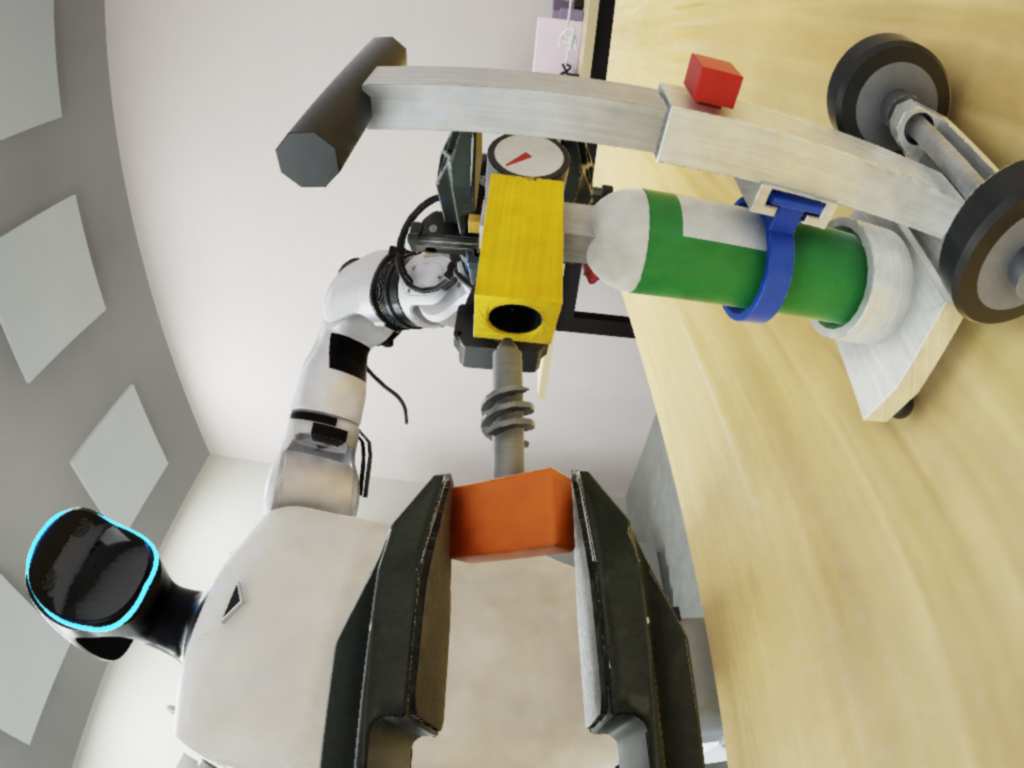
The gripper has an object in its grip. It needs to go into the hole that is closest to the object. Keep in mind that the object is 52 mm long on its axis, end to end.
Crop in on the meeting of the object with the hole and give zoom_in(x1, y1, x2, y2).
zoom_in(380, 290, 590, 500)
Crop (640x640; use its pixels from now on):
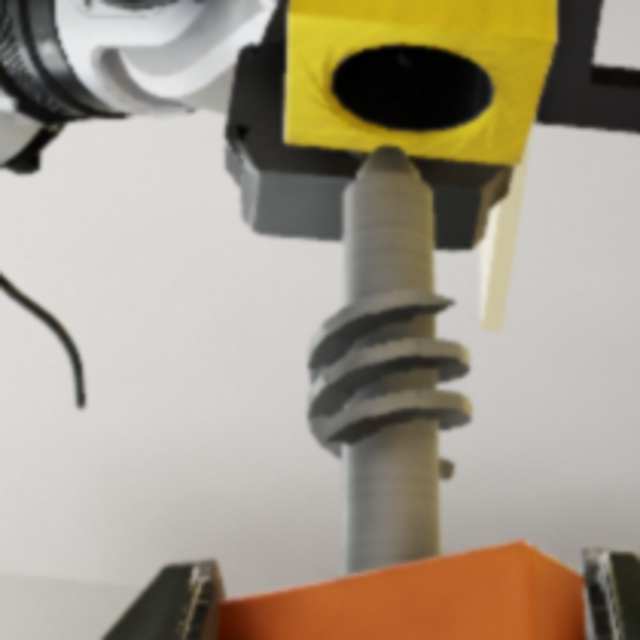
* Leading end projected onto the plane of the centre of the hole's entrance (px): (390, 118)

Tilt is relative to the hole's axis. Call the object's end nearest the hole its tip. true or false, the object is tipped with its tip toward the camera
false
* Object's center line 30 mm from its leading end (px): (390, 504)
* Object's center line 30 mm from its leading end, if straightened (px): (363, 512)

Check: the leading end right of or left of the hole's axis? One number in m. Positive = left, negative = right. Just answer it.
0.0015
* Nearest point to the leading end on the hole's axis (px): (408, 127)
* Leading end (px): (387, 151)

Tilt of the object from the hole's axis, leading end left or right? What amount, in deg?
Left, 4°

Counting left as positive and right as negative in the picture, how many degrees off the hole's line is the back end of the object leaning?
-4°
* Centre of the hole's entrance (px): (410, 94)

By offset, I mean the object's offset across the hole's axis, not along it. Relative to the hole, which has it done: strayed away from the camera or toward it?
away
